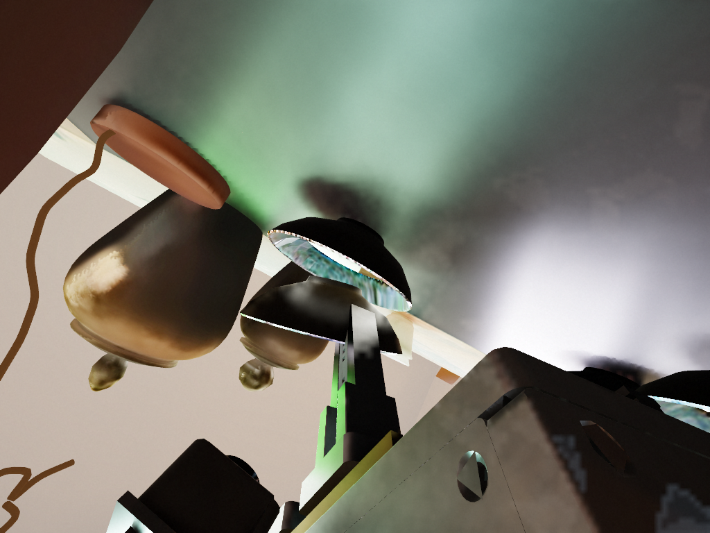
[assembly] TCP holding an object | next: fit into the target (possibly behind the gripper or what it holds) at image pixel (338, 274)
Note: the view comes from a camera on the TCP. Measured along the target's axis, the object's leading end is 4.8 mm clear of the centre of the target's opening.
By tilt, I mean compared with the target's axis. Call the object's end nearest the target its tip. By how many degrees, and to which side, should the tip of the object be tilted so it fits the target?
13° to the right

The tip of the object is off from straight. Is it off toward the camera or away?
toward

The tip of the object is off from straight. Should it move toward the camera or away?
away

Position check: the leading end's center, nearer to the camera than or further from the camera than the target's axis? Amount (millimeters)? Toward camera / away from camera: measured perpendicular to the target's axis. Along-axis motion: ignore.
Can't tell exactly from this view: probably between 5.0 mm nearer and 7.0 mm further. A closer look or another angle would help.

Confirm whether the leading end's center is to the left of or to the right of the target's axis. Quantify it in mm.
0.8 mm right

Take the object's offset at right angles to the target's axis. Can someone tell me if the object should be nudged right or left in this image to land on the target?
It should be nudged left.

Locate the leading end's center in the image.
(335, 283)

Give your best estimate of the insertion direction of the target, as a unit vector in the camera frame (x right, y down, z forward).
[0.45, -0.86, 0.23]

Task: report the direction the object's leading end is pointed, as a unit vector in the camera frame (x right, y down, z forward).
[0.25, -0.95, 0.17]

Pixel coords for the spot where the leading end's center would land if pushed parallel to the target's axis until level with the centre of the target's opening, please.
(339, 275)
